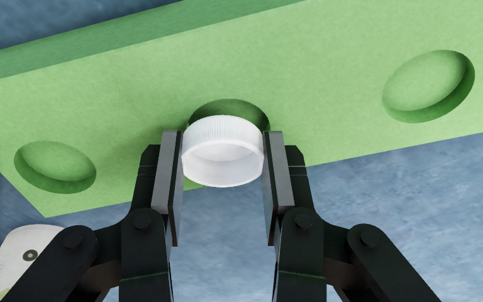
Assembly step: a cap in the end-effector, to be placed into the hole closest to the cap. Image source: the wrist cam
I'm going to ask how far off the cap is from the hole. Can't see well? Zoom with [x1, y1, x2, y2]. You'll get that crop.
[120, 20, 320, 220]
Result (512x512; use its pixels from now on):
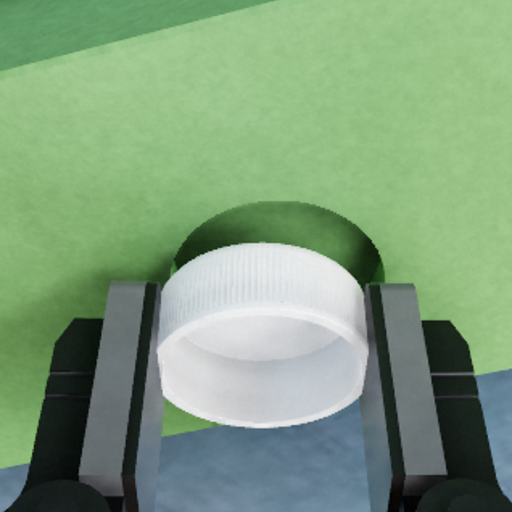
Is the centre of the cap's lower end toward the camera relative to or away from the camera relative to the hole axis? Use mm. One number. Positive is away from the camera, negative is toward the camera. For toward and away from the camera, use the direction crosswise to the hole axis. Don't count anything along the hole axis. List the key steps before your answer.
Leading end at [262, 300], hole at [278, 286]
Gap along the axis ≈ 3.0 mm
Pushed straight in, it lands at [262, 287]
Its miss has a component of 1.3 px away from the camera
Scale that way ≈ 4.8 px/mm
Offset = 1.3 / 4.8 = 0.3 mm
=> 0.3
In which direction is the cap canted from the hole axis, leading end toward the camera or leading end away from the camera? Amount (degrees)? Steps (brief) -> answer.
If it were straight, the cap would be seen about 43° from end-on
It's seen about 54° from end-on
Its back end leans 54 - 43 = 11° away from the camera, so its leading end points toward the camera
=> 11° toward
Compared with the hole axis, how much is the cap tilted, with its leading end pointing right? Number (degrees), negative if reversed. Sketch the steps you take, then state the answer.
Leading end at [262, 300]
10 mm back along its center line: [262, 355]
If it were straight, that would be at [262, 347]
The difference has a component of 0.1 px left
At about 6.81 px/mm, that's 0.1 / 6.81 = 0.0 mm
Its back end leans asin(0.0 / 10) = 0° that way
=> 0
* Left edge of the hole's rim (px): [170, 286]
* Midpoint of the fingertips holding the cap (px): [263, 356]
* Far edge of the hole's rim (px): [278, 360]
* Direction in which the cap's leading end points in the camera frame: [-0.03, -0.83, 0.56]
